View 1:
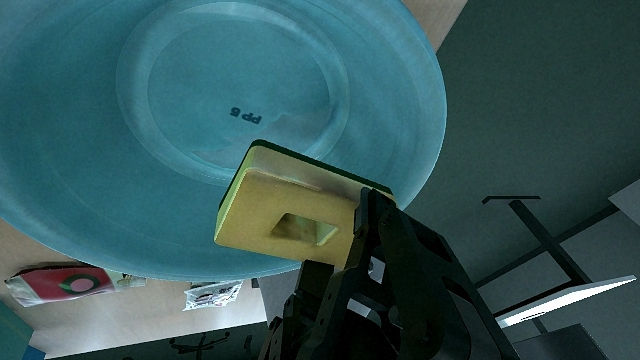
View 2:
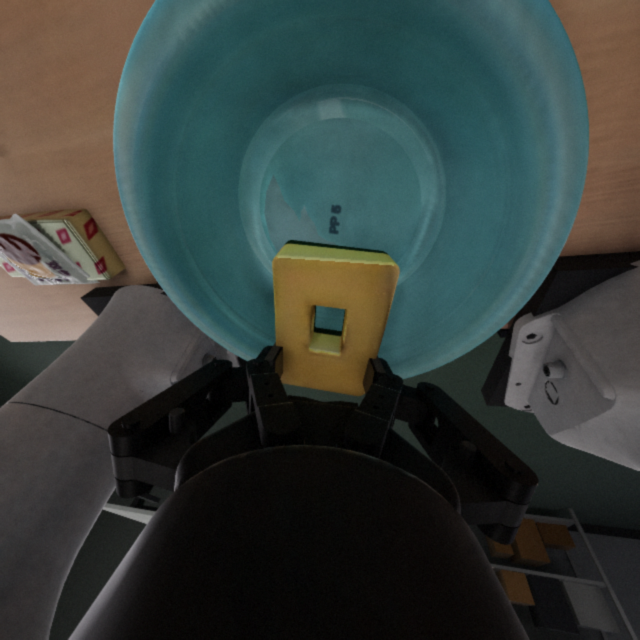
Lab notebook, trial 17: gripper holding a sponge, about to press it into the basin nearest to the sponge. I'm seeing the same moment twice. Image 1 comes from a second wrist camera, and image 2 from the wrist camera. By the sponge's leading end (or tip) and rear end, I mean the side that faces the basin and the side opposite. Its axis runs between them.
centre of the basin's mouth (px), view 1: [253, 185]
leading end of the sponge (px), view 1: [306, 197]
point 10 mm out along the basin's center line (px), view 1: [254, 197]
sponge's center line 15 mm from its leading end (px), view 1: [308, 215]
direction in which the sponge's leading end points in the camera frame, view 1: [-0.10, -0.69, 0.71]
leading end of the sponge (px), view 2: [330, 313]
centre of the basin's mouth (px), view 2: [324, 263]
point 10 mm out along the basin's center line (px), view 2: [322, 271]
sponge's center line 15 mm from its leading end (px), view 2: [328, 325]
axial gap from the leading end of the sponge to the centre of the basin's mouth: 8.5 mm
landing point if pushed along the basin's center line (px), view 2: [331, 306]
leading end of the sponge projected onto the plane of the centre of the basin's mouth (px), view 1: [304, 188]

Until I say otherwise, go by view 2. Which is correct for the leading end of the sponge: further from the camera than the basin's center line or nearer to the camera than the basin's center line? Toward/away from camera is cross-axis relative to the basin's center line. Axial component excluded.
further

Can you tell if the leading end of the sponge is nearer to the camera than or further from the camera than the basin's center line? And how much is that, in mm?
33.0 mm further

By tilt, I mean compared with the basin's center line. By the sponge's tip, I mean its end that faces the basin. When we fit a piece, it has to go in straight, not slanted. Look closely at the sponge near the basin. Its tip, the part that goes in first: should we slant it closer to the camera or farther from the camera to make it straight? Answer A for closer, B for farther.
A

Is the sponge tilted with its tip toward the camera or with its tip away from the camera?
It's tilted 8° with its tip away from the camera.
